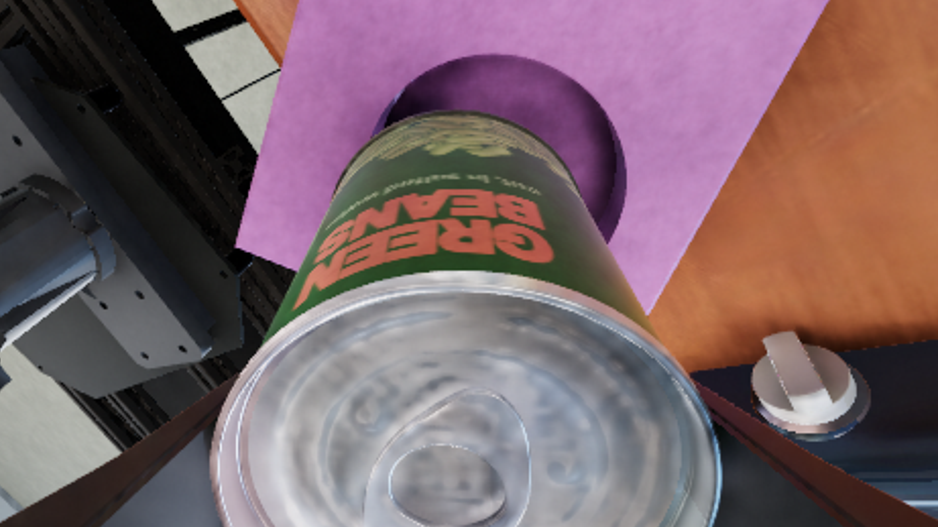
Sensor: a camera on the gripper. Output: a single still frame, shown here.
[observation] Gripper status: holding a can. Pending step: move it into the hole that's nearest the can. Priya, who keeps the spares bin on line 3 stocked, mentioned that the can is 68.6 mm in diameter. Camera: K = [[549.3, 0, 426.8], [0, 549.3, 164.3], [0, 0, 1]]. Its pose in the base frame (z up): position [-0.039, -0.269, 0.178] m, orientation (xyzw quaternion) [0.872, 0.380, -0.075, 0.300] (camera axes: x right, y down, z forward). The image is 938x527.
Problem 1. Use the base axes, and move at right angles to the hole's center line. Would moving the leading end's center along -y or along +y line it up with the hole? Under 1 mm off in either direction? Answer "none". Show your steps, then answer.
Move right ≈ 6.8 mm, along [0.82, 0.55, -0.18]
Move farther from the camera ≈ -12.9 mm, along [0.58, -0.78, 0.25]
y: 6.8 × 0.55 + -12.9 × -0.78 = 13.8 mm
Answer: +y

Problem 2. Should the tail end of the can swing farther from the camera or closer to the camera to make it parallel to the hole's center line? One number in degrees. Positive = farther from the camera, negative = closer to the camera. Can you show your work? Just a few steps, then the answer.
Leading end at x=455, y=231
50 mm back along its center line: x=458, y=355
If it were straight, that would be at x=426, y=339
The difference has a component of 9.8 px farther from the camera
At about 4.61 px/mm, that's 9.8 / 4.61 = 2.1 mm
Its tail end leans asin(2.1 / 50) = 2° that way, so its leading end points closer to the camera
Answer: -2

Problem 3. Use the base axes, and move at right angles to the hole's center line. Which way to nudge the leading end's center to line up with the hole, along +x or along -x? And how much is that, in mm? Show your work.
Move right ≈ 6.8 mm, along [0.82, 0.55, -0.18]
Move farther from the camera ≈ -12.9 mm, along [0.58, -0.78, 0.25]
x: 6.8 × 0.82 + -12.9 × 0.58 = -1.9 mm
Answer: 1.9 mm -x

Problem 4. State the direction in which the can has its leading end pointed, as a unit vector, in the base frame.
[-0.13, -0.34, -0.93]

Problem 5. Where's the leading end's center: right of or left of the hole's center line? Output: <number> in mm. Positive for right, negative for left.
-6.8

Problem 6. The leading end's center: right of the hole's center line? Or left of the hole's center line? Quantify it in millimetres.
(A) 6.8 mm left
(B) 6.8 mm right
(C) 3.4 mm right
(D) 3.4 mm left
A

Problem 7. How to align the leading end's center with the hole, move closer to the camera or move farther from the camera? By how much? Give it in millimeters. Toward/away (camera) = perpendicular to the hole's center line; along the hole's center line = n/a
12.9 mm closer

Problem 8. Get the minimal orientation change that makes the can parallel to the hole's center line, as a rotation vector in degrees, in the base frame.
[2, -7, 2]

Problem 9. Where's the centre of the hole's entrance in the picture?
x=490, y=186

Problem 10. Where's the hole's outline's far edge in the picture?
x=466, y=298

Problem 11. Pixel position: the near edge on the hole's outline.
x=518, y=56

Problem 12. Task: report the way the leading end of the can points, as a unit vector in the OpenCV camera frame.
[0.04, -0.35, 0.94]

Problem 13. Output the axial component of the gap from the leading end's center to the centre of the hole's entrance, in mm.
5.8

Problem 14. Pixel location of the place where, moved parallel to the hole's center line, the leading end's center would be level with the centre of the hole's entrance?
x=457, y=223

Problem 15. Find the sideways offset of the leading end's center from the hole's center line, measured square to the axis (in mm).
14.6
